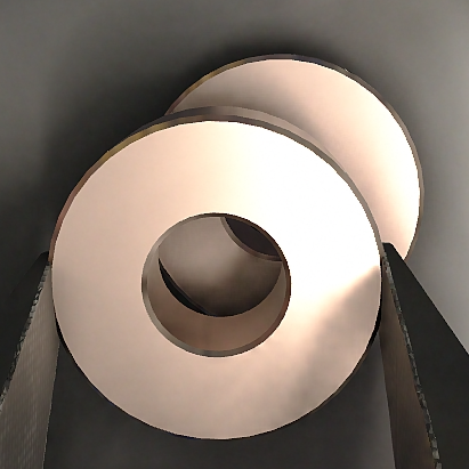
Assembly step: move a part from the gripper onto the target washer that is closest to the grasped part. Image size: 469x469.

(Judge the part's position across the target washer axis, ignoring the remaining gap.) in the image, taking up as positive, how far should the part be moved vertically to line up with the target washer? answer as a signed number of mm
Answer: +6 mm

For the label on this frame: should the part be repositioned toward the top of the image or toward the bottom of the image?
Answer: Top

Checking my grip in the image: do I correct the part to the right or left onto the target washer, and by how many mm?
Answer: Right, 7 mm

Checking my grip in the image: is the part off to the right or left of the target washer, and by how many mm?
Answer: Left, 7 mm

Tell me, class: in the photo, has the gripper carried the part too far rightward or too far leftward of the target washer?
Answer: It has carried it too far leftward.

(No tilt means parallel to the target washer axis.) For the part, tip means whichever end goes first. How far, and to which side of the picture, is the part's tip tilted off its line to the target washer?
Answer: 5° to the left
